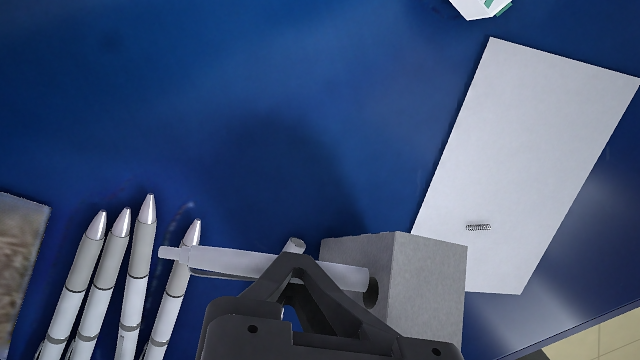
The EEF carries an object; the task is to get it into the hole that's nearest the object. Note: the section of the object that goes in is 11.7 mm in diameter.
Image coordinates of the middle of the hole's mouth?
(370, 292)

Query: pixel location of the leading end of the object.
(365, 280)

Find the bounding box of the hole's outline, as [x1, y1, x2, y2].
[362, 276, 378, 309]

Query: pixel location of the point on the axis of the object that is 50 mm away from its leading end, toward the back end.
(262, 266)

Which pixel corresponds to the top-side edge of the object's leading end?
(366, 268)

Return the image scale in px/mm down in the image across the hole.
2.2

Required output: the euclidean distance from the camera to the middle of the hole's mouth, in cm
21.5 cm

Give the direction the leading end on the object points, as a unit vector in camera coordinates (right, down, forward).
[0.97, 0.17, 0.19]

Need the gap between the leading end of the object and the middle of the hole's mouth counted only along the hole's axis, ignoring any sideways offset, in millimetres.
2 mm

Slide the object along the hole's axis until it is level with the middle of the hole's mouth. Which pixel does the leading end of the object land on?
(368, 280)

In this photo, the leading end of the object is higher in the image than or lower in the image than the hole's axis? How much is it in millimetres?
Higher, 6 mm

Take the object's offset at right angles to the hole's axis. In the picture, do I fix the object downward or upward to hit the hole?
Fix it downward in the picture.

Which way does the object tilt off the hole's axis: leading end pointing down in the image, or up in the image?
Up

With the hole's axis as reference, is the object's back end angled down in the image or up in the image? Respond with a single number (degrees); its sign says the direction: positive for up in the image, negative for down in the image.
-2

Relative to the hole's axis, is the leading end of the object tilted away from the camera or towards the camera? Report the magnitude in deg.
Towards, 10 degrees

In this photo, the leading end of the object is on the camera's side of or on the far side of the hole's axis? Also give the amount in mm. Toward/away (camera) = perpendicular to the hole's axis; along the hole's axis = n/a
Far side, 3 mm
